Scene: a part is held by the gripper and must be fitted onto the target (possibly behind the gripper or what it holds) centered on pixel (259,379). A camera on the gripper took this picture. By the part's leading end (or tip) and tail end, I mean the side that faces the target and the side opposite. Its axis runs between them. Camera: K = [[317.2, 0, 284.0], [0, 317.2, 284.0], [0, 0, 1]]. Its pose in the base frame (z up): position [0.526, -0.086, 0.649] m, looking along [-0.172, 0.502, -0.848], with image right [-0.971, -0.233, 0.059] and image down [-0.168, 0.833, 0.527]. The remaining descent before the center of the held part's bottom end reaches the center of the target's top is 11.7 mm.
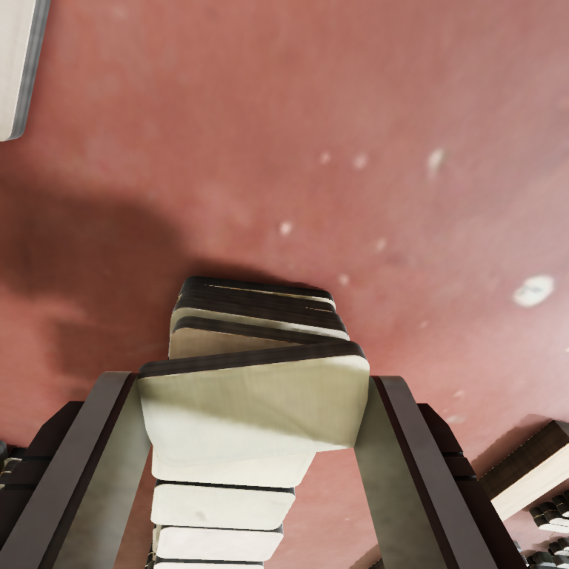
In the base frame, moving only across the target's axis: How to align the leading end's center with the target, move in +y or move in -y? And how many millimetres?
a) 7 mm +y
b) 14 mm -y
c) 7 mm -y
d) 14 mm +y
a
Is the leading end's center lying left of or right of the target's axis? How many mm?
0 mm
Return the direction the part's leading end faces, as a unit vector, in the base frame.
[-0.01, 0.07, -1.00]
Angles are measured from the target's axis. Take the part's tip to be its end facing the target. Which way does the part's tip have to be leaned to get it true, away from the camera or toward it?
Toward
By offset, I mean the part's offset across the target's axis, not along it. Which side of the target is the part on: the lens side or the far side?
the lens side
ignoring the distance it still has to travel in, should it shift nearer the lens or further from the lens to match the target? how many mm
further from the lens, 7 mm
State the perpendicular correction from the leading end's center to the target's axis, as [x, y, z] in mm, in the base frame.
[-1.7, 6.6, 0.0]
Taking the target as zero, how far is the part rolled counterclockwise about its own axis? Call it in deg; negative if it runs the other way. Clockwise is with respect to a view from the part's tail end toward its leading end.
18
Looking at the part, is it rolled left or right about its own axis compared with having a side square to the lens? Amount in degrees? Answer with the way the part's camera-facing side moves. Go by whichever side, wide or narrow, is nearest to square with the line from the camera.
left, 7 deg
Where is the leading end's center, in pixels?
[257, 399]
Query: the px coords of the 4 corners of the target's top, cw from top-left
[169, 325], [361, 352], [327, 421], [164, 405]
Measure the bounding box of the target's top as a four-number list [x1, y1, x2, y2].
[164, 325, 361, 421]
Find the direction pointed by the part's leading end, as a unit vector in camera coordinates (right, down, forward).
[-0.07, -0.47, 0.88]
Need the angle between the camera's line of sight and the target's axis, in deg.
48 deg
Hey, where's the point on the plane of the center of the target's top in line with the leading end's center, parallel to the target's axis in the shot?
[258, 361]
